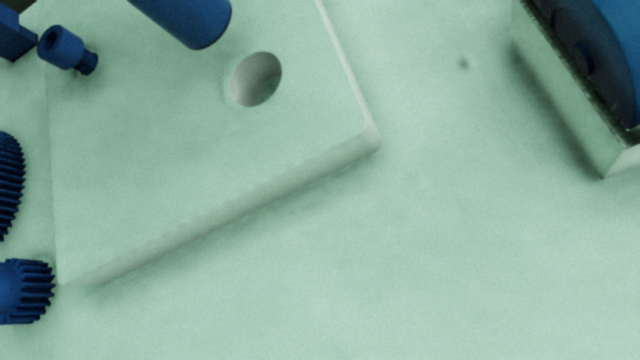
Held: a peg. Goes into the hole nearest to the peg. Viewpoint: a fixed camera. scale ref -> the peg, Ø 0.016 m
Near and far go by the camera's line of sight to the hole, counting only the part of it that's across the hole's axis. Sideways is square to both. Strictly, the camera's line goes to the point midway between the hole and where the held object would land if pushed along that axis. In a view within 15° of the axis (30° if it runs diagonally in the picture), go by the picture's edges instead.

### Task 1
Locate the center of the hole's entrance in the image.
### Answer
(254, 78)

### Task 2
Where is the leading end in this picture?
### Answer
(206, 22)

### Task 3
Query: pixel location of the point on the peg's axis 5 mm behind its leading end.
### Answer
(193, 10)

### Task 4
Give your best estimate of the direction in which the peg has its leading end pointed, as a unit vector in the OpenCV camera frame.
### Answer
[0.41, 0.26, 0.87]

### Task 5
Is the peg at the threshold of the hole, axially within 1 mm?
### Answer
no

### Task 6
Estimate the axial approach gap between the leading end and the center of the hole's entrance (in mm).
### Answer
17.2 mm

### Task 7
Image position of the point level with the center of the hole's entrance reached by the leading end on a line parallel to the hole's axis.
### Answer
(244, 58)

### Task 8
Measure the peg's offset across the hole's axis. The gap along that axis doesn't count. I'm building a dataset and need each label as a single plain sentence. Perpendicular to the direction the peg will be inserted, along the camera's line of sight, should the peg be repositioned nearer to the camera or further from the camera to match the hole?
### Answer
It should be repositioned nearer to the camera.

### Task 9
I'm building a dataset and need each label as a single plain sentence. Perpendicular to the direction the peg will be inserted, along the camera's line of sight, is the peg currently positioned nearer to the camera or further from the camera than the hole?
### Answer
It is positioned further from the camera.

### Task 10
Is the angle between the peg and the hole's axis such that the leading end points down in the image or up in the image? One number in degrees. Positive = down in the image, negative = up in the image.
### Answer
-1

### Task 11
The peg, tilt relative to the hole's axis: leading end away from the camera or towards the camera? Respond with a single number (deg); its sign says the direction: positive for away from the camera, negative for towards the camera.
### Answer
-1

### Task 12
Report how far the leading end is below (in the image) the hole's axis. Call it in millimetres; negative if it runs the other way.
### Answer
-2.5

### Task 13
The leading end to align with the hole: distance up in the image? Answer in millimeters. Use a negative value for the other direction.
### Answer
-2.5

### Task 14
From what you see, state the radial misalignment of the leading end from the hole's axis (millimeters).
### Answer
8.3 mm

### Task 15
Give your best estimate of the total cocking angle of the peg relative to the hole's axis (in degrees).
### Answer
1 degree
